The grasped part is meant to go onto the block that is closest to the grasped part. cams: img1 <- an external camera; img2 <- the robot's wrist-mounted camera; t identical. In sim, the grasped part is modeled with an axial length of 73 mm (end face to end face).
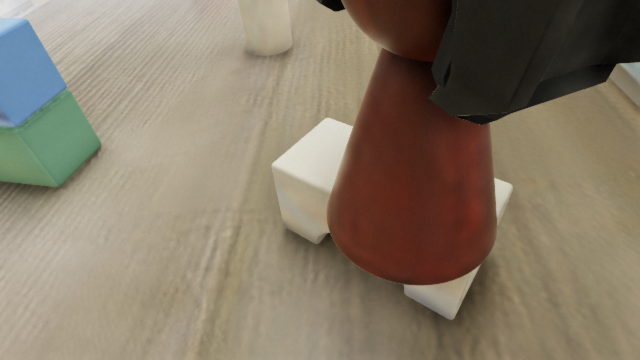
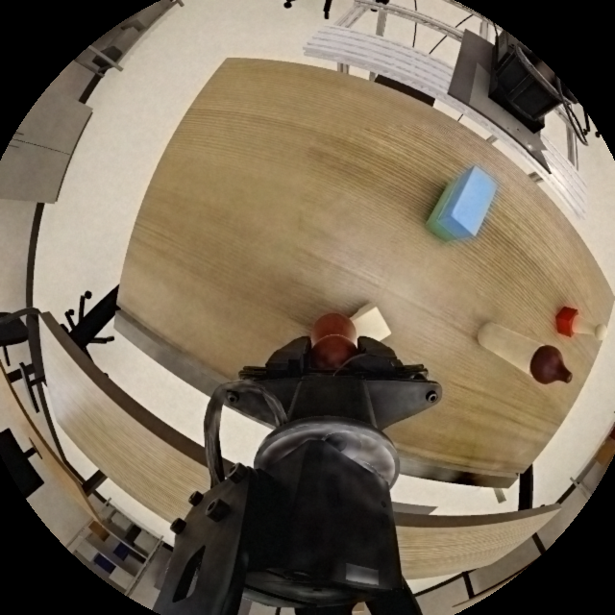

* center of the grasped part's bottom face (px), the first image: [408, 215]
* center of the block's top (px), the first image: [385, 173]
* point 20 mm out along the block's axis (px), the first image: [390, 113]
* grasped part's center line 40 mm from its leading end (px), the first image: [429, 57]
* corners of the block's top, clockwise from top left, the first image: [269, 164], [326, 115], [515, 183], [476, 261]
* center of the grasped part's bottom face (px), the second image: [333, 334]
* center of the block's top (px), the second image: [354, 338]
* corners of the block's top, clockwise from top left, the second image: [316, 342], [376, 306], [392, 333], [333, 368]
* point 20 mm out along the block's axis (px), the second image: [356, 345]
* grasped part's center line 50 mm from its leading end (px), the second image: [334, 355]
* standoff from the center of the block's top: 3.2 mm
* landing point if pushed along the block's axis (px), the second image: [333, 333]
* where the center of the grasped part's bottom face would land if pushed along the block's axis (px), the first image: [406, 224]
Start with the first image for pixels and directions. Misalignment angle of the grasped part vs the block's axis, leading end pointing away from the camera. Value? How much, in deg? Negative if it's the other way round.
-0.4
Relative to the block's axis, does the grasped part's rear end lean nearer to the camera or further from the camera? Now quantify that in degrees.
further, 0.4°
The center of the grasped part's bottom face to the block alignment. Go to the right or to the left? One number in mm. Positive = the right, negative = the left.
-6.8
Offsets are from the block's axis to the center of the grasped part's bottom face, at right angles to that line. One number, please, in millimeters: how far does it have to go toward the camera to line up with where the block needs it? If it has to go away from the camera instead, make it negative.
-17.6 mm
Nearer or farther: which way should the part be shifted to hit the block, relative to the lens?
Farther
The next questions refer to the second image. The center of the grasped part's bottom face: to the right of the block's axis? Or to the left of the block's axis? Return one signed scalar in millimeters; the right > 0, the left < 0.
-17.5
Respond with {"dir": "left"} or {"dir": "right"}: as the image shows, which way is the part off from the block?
{"dir": "left"}
